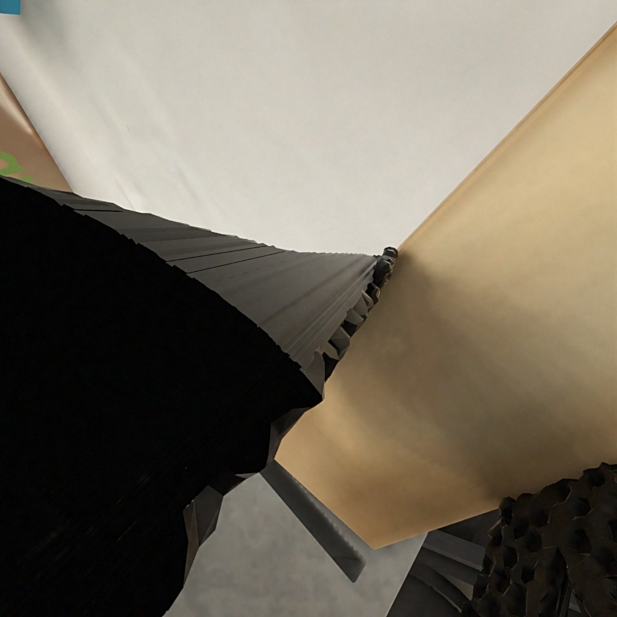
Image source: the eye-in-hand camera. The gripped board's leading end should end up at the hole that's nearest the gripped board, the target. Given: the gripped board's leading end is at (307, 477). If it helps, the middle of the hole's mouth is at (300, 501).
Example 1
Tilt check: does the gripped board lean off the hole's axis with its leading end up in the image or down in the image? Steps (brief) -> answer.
Leading end at (307, 477)
50 mm back along its center line: (460, 381)
If it were straight, that would be at (447, 443)
The difference has a component of 64.0 px up in the image
At about 6.62 px/mm, that's 64.0 / 6.62 = 9.7 mm
Its back end leans asin(9.7 / 50) = 11° that way, so its leading end points down in the image
Final answer: down
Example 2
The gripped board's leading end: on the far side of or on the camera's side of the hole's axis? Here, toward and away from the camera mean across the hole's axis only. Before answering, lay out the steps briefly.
Leading end at (307, 477), hole at (300, 501)
Gap along the axis ≈ 9.5 mm
Pushed straight in, it lands at (292, 480)
Its miss has a component of 4.7 px towards the camera
Scale that way ≈ 3.44 px/mm
Offset = 4.7 / 3.44 = 1.4 mm
Final answer: camera's side
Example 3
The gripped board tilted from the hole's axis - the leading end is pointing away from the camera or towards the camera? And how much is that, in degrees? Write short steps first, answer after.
Leading end at (307, 477)
50 mm back along its center line: (460, 381)
If it were straight, that would be at (447, 443)
The difference has a component of 39.9 px away from the camera
At about 4.58 px/mm, that's 39.9 / 4.58 = 8.7 mm
Its back end leans asin(8.7 / 50) = 10° that way, so its leading end points towards the camera
Final answer: towards, 10°
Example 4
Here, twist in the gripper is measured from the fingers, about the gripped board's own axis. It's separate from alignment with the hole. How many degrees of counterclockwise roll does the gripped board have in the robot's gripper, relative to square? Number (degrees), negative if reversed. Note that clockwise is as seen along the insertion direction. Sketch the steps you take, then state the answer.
Across its leading end, its midline runs from (237, 413) to (376, 540)
Square in the fingers, that would run from (237, 413) to (376, 541)
So it's rolled about 1° counterclockwise
Final answer: 1
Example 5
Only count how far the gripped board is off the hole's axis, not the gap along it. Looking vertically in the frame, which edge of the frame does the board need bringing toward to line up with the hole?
The bottom edge
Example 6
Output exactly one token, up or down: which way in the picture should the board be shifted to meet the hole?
down
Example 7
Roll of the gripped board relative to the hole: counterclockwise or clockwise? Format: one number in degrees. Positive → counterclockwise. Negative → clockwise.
7
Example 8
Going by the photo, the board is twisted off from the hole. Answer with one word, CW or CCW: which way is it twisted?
CCW
